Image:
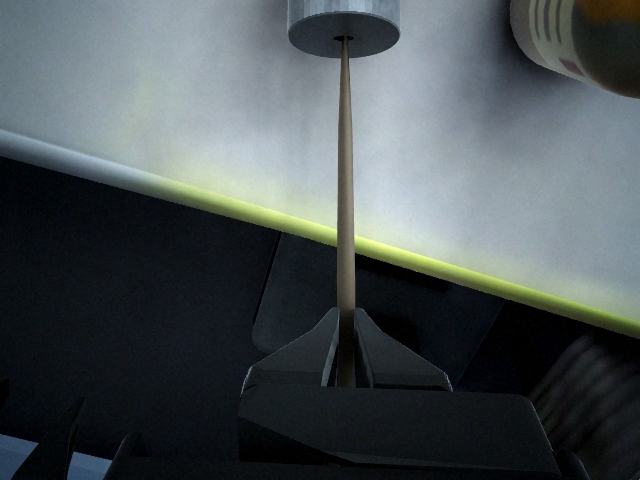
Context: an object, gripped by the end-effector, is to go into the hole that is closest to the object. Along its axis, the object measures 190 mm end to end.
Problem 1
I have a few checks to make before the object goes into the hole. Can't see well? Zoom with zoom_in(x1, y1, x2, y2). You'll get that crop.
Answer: zoom_in(290, 10, 390, 110)
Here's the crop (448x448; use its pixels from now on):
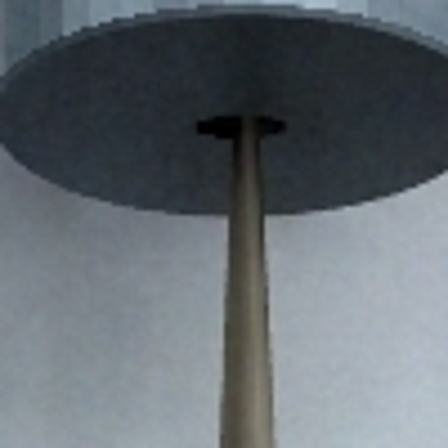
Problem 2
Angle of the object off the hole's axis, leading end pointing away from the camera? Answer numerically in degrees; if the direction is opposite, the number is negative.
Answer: -5.1
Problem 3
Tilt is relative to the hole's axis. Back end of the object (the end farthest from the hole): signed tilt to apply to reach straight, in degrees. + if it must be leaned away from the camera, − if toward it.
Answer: -5.1°
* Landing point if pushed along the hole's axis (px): [245, 113]
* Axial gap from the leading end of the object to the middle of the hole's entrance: 0.6 mm
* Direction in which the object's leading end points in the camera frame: [-0.01, -1.00, -0.09]
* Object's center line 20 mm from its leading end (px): [246, 356]
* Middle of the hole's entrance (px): [240, 127]
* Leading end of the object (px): [245, 120]
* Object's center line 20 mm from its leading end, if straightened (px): [243, 351]
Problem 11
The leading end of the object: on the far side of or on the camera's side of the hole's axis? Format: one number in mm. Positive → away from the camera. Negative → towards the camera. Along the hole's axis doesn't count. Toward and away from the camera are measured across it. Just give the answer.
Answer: -2.9
